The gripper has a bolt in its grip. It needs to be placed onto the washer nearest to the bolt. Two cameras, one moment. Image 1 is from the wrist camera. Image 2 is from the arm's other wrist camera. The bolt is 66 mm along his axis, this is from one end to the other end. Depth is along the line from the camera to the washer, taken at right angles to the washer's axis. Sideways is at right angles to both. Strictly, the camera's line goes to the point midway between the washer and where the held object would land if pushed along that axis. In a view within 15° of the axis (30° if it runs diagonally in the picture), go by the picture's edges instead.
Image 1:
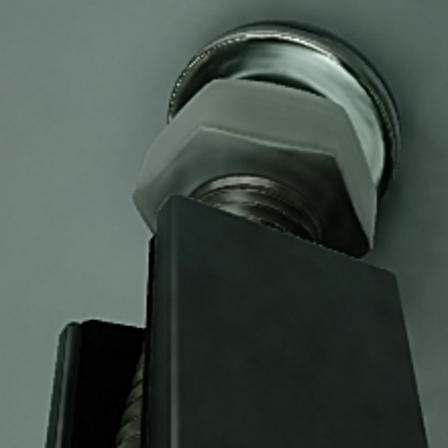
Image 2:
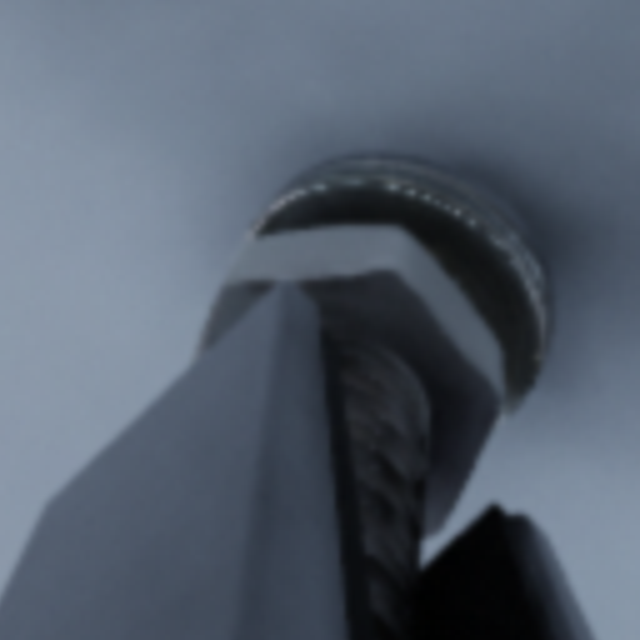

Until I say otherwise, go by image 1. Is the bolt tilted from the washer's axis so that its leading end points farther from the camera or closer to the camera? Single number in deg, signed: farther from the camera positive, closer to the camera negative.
-4
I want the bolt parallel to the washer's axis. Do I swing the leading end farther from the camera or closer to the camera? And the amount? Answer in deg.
farther, 4°
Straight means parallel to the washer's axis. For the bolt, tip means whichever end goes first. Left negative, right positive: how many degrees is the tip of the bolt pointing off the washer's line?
-11°
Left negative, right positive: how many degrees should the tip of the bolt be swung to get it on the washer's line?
11°
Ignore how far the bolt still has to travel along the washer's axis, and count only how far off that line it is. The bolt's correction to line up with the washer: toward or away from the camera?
Away
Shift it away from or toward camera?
Away
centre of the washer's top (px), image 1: [275, 149]
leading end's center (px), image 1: [264, 168]
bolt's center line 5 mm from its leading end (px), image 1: [258, 192]
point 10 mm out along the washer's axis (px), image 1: [255, 185]
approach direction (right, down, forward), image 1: [0.32, -0.68, 0.66]
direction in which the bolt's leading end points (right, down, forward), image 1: [0.17, -0.79, 0.58]
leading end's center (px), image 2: [343, 354]
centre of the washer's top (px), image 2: [381, 320]
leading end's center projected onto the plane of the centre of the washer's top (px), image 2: [363, 308]
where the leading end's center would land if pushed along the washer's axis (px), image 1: [281, 137]
